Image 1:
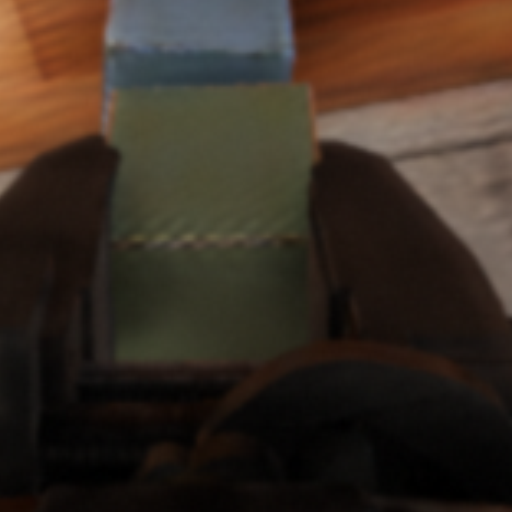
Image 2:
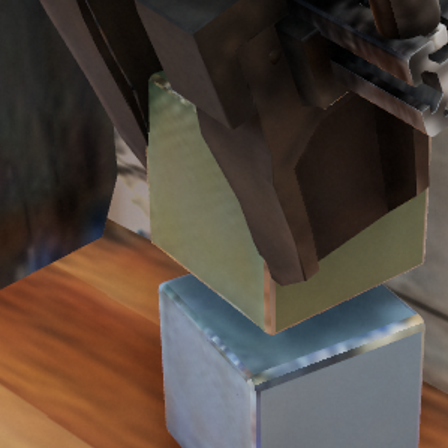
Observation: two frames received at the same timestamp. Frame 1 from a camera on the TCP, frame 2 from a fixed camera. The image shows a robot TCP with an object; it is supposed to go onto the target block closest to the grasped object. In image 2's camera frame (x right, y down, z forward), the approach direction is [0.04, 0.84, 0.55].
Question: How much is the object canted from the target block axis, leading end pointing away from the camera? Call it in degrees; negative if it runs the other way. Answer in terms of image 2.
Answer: 1
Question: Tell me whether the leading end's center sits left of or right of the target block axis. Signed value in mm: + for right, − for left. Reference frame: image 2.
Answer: -0.3
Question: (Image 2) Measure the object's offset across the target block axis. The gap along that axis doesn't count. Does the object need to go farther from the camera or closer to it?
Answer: Closer to the camera, by 4.1 mm.
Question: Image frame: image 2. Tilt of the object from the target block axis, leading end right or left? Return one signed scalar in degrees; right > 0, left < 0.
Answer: 0
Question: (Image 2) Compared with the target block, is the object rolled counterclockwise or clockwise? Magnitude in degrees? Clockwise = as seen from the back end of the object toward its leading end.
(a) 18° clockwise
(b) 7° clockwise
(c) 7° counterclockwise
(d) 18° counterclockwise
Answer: c
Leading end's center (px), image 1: [215, 158]
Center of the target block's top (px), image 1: [193, 124]
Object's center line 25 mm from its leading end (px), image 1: [213, 295]
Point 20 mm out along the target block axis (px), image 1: [190, 223]
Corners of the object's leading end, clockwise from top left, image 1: [111, 85], [311, 79], [312, 226], [128, 231]
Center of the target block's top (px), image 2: [288, 298]
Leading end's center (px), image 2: [286, 253]
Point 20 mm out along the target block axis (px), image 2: [288, 182]
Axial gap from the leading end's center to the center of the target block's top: 5.3 mm
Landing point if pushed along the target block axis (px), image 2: [286, 283]
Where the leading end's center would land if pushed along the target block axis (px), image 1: [215, 134]
